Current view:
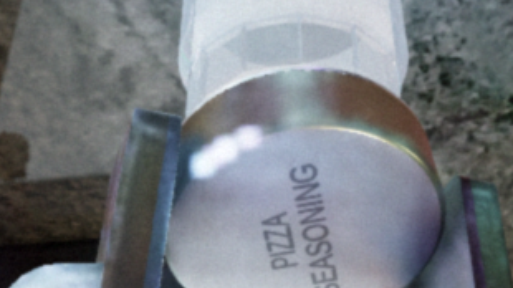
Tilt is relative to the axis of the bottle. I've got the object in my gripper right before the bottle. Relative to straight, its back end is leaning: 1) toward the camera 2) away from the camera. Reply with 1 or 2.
1
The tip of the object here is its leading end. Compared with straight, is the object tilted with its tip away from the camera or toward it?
It's tilted with its tip away from the camera.
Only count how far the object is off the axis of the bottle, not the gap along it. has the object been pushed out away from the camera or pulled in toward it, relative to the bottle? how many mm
pulled in toward the camera, 2.2 mm
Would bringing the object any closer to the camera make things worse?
Yes
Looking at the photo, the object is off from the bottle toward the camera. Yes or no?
Yes
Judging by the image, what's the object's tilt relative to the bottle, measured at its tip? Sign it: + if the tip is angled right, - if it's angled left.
-5°
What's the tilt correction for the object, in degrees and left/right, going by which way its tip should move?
5° right
